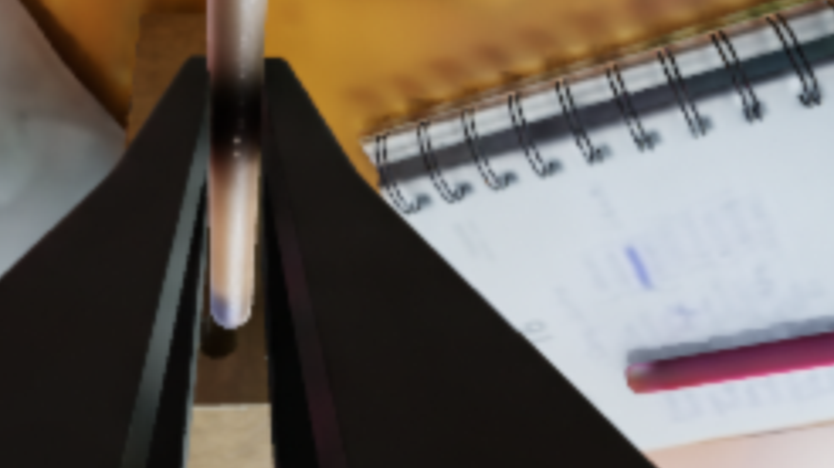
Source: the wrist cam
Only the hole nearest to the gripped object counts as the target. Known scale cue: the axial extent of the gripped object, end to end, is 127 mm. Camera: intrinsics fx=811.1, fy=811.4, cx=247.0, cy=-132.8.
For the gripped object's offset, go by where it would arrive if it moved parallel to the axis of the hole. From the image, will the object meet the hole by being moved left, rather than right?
Yes
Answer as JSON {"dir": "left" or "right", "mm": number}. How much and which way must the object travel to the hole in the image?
{"dir": "left", "mm": 2}
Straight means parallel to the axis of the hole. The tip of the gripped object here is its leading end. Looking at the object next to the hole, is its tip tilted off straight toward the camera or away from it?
Its tip is tilted off away from the camera.
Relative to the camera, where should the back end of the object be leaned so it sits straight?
Away from the camera
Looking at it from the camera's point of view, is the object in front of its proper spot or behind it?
behind
